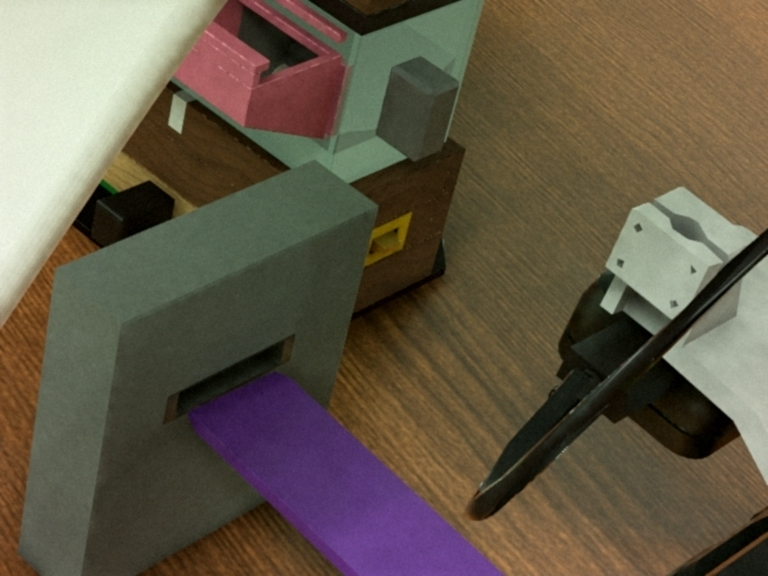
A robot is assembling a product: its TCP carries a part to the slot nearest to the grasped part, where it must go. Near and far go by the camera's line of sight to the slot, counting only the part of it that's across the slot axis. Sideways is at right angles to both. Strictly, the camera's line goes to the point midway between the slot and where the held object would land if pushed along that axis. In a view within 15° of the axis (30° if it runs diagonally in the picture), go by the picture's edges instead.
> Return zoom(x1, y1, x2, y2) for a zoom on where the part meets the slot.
zoom(100, 206, 470, 576)
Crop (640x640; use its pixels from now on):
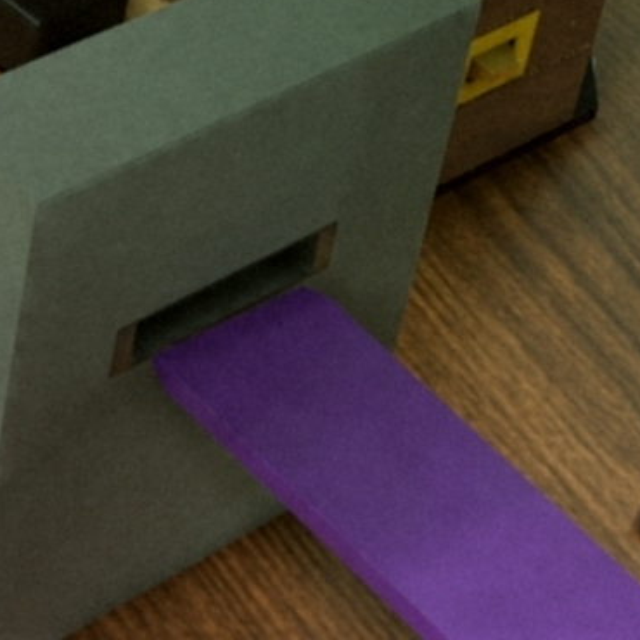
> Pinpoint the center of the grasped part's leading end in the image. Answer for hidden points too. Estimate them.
x=227, y=322
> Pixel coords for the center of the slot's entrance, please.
x=226, y=297
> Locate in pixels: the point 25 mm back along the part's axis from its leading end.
x=338, y=427
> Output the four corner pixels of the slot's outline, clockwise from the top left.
x=136, y=324, x=320, y=232, x=311, y=272, x=129, y=365
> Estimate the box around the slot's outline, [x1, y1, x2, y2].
[129, 232, 320, 365]
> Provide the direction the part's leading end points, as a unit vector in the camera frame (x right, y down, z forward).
[-0.69, -0.60, 0.40]
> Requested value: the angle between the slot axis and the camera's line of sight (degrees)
61
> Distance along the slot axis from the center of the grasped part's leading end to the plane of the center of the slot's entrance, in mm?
1.7 mm
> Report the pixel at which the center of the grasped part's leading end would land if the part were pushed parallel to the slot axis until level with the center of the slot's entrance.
x=220, y=316
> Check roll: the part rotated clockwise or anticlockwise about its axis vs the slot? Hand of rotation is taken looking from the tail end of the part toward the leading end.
clockwise
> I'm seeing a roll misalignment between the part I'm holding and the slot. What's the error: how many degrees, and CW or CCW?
3° CW
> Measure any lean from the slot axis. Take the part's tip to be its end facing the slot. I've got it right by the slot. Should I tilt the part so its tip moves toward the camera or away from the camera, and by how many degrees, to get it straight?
Tip away from the camera, 4°
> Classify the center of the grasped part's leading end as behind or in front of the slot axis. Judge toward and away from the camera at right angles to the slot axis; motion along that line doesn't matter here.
behind
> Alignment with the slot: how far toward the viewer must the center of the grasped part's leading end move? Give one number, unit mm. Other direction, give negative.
2.3
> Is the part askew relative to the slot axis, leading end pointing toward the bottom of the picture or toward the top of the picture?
up
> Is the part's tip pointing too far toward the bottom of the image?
No
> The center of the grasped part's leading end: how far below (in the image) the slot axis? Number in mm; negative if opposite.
2.8
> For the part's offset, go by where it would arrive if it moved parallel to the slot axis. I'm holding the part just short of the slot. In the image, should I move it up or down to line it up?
up
